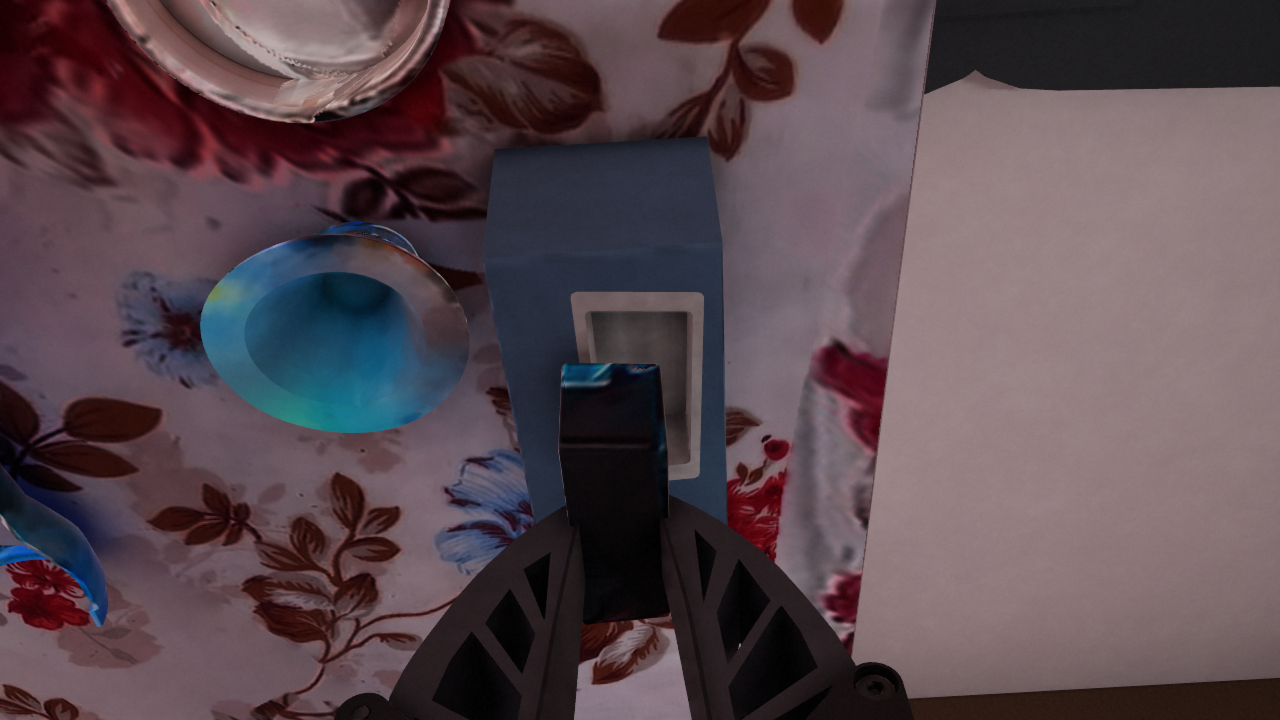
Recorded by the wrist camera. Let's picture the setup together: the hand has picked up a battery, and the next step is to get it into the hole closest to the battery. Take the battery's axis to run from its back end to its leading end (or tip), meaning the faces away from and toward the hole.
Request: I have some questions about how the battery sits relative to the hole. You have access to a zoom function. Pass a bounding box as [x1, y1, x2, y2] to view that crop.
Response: [470, 220, 830, 580]
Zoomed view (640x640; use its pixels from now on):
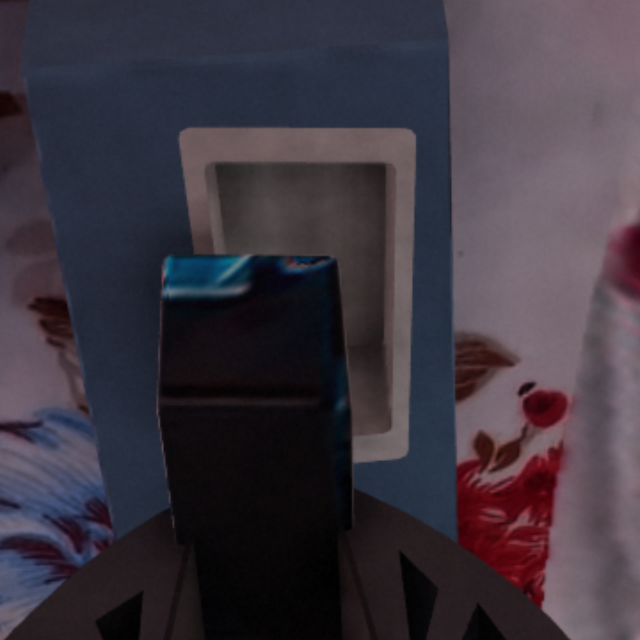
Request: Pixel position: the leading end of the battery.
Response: x=266, y=405
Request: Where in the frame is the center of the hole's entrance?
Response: x=312, y=308
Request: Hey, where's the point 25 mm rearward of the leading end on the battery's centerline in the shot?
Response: x=270, y=561
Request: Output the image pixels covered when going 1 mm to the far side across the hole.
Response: 6.3
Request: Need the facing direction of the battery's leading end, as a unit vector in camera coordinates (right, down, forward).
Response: [-0.03, -0.56, 0.83]
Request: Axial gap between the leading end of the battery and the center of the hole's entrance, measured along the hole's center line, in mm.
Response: 13.2 mm
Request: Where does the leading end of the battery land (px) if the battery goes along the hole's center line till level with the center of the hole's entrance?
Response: x=264, y=322
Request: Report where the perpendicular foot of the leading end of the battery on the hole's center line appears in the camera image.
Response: x=316, y=391
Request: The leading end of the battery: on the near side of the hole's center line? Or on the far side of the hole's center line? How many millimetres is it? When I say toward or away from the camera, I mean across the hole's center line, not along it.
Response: far side, 2.0 mm
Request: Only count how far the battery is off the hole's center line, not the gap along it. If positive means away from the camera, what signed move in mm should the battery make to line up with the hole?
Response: -2.0 mm
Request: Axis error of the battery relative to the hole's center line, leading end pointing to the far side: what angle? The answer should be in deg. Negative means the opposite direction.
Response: +8
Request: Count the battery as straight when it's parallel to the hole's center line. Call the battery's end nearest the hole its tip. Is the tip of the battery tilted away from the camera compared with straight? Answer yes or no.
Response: yes
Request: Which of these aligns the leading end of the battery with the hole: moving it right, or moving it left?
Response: right
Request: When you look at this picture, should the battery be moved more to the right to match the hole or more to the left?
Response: right
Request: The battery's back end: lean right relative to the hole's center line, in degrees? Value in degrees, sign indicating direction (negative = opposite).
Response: 0
